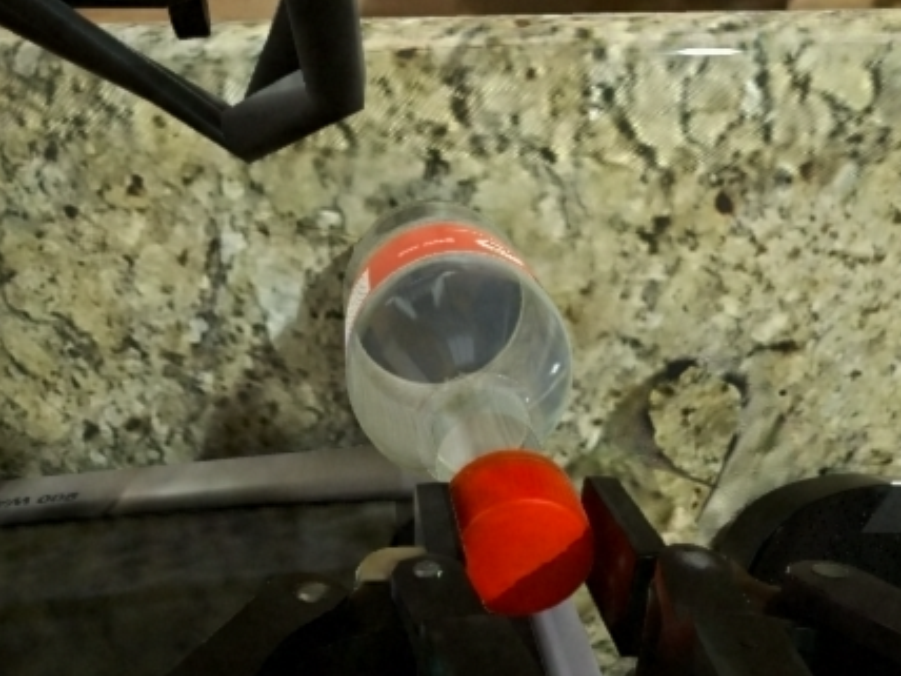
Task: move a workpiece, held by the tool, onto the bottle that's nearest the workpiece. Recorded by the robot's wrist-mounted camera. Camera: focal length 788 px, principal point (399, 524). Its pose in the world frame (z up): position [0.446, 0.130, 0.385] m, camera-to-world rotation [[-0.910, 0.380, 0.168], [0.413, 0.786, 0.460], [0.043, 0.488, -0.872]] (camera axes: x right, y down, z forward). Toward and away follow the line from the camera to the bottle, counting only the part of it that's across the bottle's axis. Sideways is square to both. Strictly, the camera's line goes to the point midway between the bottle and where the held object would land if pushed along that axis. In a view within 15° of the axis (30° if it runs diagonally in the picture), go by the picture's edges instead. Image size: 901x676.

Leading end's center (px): (507, 511)
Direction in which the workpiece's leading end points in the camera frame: [-0.04, -0.52, 0.86]
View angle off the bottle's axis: 24°
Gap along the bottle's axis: 35 mm
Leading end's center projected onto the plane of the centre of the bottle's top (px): (486, 447)

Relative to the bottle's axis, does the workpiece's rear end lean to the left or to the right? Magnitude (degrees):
Left, 1°

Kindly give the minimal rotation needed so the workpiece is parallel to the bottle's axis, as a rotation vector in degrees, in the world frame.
[2, -1, 0]

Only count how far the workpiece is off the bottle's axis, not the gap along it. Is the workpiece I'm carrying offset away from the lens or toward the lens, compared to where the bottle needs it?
It's offset away from the lens.

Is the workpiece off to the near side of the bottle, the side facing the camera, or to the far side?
far
